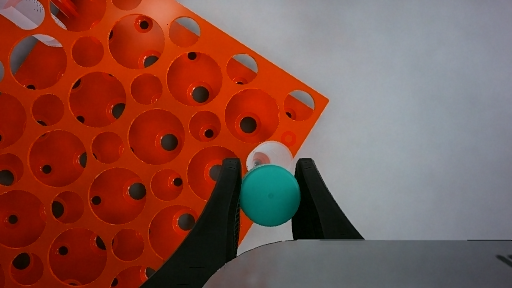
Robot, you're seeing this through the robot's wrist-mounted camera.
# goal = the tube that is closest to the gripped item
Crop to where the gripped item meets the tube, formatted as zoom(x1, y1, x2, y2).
zoom(180, 98, 370, 288)
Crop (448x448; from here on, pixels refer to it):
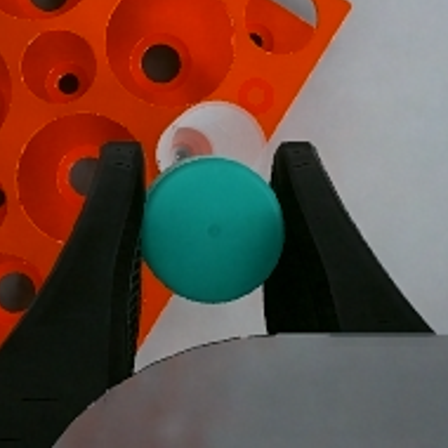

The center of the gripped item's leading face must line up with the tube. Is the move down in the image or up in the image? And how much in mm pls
up, 11 mm

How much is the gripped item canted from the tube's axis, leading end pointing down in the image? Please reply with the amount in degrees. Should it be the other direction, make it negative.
0

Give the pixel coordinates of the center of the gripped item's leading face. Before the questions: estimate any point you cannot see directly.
(207, 226)

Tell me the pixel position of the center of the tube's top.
(216, 151)

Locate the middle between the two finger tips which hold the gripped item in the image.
(204, 180)

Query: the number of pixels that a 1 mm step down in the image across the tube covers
6.1

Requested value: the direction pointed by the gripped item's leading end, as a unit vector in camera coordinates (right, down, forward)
[-0.04, 0.06, 1.00]

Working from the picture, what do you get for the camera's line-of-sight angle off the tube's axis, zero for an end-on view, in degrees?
6°

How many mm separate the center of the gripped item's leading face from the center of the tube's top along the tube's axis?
Hard to tell from nearly end-on: probably 14 to 32 mm. A side view would settle it.

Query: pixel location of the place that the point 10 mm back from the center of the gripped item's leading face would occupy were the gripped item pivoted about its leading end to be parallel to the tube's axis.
(214, 231)

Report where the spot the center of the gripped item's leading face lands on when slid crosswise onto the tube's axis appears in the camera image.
(227, 150)

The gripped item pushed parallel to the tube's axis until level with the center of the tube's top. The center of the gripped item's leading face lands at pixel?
(198, 220)

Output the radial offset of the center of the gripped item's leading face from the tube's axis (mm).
12 mm
